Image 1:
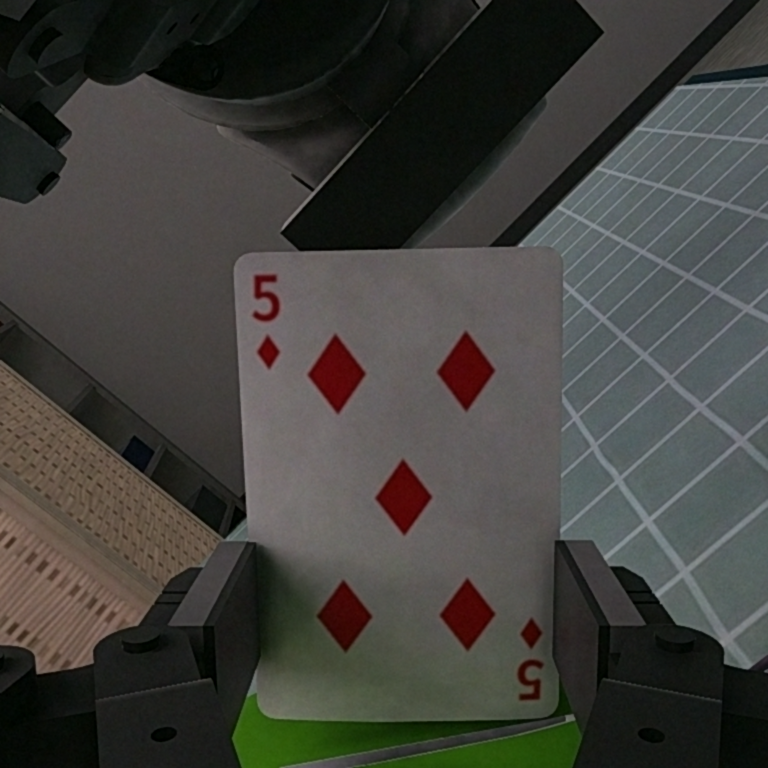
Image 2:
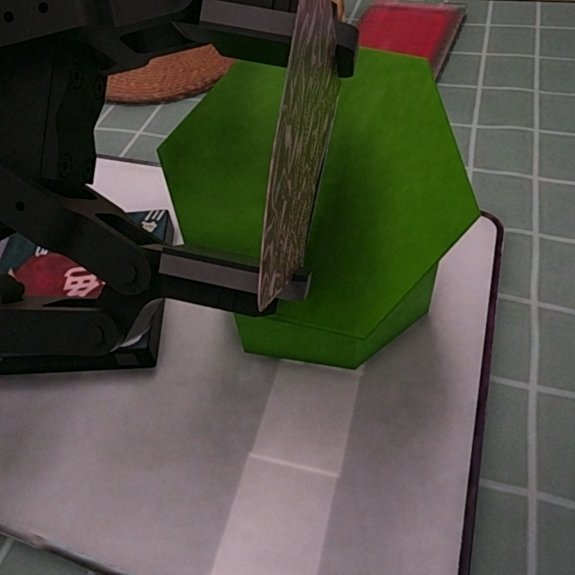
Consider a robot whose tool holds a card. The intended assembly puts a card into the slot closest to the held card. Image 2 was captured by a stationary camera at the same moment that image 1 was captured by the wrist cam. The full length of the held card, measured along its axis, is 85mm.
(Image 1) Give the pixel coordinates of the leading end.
[407, 719]

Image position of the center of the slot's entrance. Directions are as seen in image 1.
[412, 750]

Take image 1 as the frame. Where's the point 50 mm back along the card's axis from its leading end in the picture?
[402, 455]

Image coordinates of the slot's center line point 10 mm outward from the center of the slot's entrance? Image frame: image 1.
[401, 700]

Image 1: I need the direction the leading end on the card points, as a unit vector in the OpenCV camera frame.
[0.02, 0.99, 0.17]

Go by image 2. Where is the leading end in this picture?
[318, 177]

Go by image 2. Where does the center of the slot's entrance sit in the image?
[314, 181]

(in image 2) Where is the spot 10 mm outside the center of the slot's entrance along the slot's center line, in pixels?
[313, 172]

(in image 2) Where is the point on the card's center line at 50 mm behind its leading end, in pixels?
[304, 156]

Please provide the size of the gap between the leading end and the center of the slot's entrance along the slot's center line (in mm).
5 mm

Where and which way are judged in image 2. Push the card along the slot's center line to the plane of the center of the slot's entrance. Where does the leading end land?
[319, 182]

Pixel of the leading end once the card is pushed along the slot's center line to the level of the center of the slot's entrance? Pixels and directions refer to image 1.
[412, 744]

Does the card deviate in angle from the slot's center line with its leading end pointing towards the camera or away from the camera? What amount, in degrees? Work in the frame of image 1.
away, 2°

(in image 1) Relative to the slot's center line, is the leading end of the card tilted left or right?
left

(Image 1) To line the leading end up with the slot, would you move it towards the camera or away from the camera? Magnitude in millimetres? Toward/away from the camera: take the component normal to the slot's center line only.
towards, 2 mm

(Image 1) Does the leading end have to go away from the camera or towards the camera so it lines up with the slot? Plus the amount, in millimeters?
towards, 2 mm

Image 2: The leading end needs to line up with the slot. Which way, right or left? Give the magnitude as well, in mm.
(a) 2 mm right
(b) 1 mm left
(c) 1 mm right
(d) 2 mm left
d

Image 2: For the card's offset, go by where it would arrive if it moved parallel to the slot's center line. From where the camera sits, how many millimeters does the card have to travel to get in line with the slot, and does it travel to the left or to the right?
2 mm, to the left

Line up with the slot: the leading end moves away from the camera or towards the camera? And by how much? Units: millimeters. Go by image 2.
away, 1 mm
